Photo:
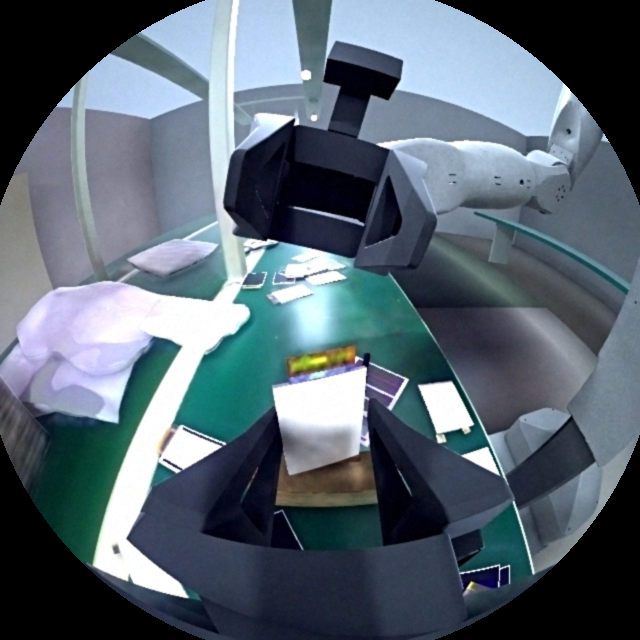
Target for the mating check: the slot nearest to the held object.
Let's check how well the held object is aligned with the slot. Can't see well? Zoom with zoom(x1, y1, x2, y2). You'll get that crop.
zoom(210, 300, 390, 480)
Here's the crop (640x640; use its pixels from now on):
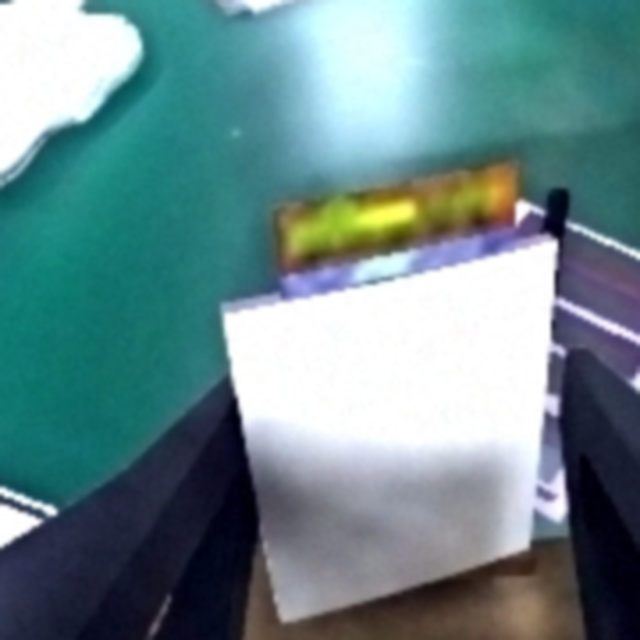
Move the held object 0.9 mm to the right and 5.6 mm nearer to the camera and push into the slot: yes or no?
No. That move goes the wrong way. Tilt the held object's top 16° nearer to the camera, pivoting on its lower end. Roll it 20° clockwise, as seen from its top. Shift the held object 0.9 mm to the right and 5.6 mm further from the camera. Then slide it straight in.
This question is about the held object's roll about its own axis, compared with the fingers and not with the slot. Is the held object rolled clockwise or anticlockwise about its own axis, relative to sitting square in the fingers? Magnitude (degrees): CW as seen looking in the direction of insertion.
anticlockwise, 21°
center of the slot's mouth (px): [413, 571]
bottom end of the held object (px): [407, 583]
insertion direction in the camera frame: [0.01, 0.83, 0.55]
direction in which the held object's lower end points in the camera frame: [0.02, 0.95, 0.31]
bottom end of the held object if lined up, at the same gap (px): [413, 554]
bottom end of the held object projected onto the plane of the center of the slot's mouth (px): [407, 599]
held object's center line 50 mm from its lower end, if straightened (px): [407, 436]
